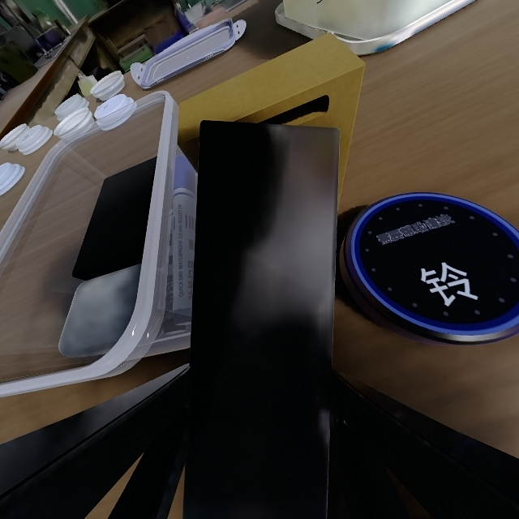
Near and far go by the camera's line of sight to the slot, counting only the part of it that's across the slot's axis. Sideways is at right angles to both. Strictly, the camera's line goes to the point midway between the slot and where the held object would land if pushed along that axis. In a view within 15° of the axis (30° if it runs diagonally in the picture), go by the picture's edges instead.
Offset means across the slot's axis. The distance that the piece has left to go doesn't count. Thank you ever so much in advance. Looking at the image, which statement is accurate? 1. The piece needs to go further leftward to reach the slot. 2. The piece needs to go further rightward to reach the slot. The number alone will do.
1
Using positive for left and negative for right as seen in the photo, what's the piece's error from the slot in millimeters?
-1.8 mm
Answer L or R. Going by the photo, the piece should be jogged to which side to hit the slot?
L
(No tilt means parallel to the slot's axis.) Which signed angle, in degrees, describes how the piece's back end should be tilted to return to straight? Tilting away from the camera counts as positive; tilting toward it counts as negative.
-21°
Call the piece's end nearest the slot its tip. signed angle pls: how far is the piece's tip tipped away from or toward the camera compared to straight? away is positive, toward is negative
-21°
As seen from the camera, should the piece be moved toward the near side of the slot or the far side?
far
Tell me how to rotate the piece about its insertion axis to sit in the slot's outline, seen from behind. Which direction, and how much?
Counterclockwise, 15 degrees
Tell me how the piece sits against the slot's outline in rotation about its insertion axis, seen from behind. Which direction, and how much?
Clockwise, 15 degrees
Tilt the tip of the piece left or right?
Left
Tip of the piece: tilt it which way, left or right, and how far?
21° to the left
